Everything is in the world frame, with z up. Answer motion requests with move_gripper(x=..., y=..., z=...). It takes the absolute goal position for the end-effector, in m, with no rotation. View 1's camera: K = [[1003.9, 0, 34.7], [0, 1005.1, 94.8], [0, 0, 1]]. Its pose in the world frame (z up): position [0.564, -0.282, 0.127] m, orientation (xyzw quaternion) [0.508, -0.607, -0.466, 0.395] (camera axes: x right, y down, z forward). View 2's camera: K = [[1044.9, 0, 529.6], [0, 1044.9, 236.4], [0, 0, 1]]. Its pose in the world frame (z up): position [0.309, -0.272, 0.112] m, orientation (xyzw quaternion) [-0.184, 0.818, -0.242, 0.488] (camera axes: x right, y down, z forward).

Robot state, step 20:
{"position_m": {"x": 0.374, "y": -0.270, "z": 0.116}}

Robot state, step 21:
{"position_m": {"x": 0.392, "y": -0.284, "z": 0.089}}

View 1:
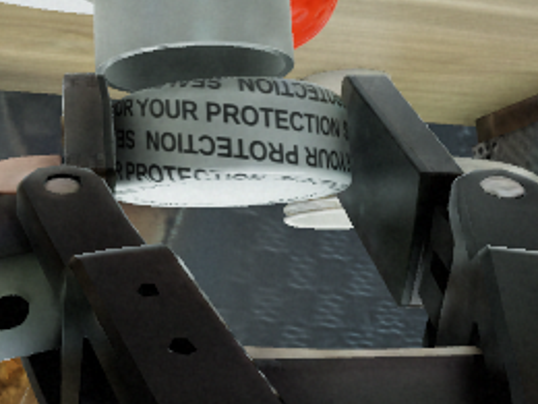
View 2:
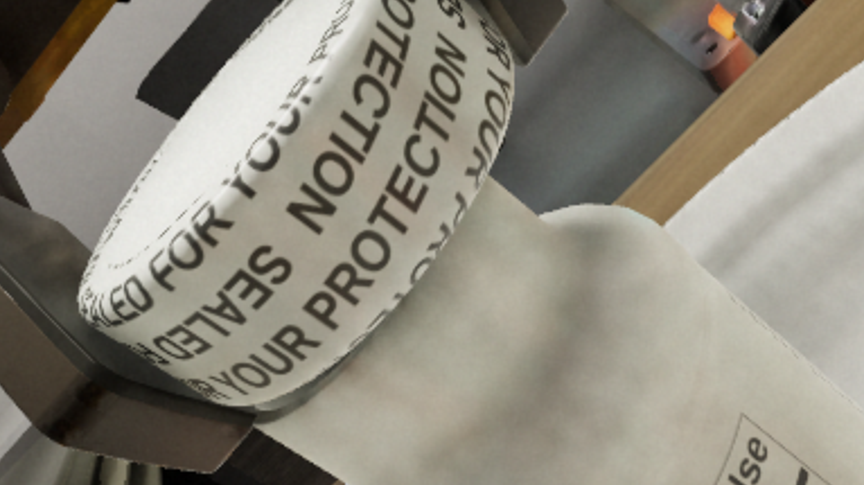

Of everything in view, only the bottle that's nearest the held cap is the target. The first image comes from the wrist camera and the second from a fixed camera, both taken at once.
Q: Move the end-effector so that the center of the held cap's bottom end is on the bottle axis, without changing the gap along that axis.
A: move_gripper(x=0.399, y=-0.280, z=0.089)
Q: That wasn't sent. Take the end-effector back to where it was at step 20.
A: move_gripper(x=0.374, y=-0.270, z=0.116)
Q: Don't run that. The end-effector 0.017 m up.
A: move_gripper(x=0.392, y=-0.284, z=0.106)
